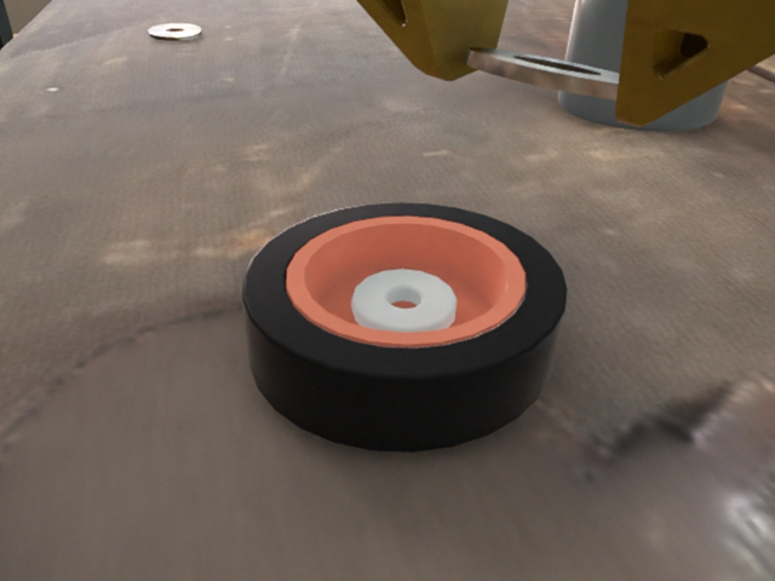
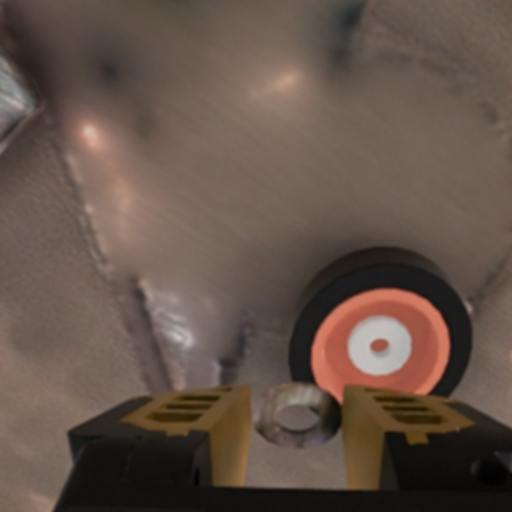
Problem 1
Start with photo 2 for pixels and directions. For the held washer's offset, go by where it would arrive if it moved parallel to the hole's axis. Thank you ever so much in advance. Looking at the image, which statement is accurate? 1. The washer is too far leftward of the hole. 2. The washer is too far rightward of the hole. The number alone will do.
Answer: 1
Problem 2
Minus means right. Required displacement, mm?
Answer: -28.9 mm
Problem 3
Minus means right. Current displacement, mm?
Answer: 28.9 mm
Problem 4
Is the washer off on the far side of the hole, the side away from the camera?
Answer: No
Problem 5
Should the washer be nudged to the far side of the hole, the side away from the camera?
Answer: Yes
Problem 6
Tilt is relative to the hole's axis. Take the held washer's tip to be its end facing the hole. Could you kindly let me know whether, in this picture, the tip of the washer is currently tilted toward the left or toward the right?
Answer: The tip is tilted toward the right.
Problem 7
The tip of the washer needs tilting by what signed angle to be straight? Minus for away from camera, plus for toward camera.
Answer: -12°
